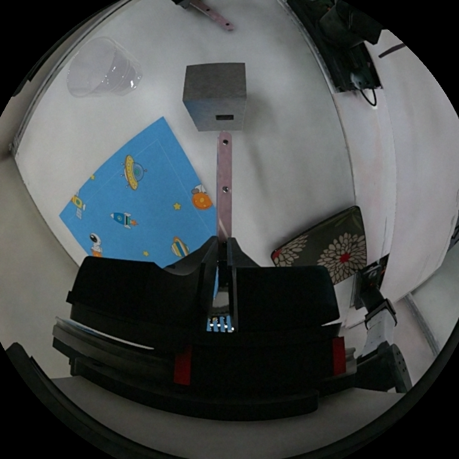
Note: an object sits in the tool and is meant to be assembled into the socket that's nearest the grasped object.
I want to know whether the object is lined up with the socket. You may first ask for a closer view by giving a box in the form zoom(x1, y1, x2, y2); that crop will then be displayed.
zoom(160, 100, 260, 200)
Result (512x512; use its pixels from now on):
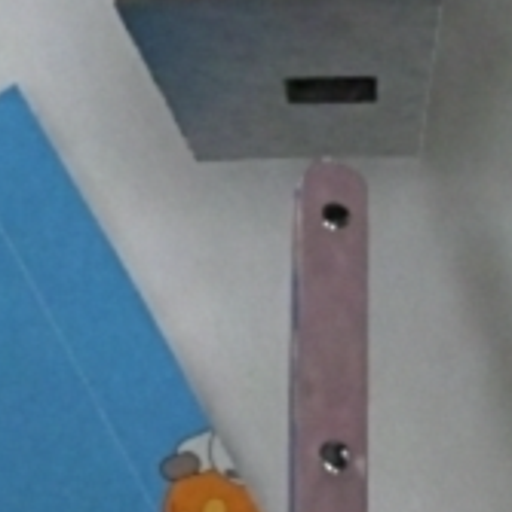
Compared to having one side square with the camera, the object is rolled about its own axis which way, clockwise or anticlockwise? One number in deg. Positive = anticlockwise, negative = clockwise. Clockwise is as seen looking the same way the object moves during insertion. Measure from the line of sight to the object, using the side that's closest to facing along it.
-19
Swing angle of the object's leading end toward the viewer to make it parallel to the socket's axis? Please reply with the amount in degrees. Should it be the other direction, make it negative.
+12
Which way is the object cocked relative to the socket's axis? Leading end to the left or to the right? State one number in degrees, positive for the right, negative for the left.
0
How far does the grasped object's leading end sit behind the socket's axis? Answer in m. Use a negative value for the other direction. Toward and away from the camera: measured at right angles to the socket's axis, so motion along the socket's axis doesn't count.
+0.0036
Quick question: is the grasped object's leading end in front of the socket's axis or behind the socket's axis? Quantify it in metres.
behind, 0.0036 m
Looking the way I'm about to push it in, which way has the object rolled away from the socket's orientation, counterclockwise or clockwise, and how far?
Clockwise, 21°.
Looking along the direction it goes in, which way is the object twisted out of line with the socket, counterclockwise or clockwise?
It's twisted 21° clockwise out of line.
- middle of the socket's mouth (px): [331, 90]
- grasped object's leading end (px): [330, 171]
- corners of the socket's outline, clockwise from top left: [282, 77], [378, 76], [377, 103], [287, 104]
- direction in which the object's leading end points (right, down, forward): [0.00, -1.00, 0.04]
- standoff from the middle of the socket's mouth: 0.0159 m
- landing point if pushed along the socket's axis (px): [331, 98]
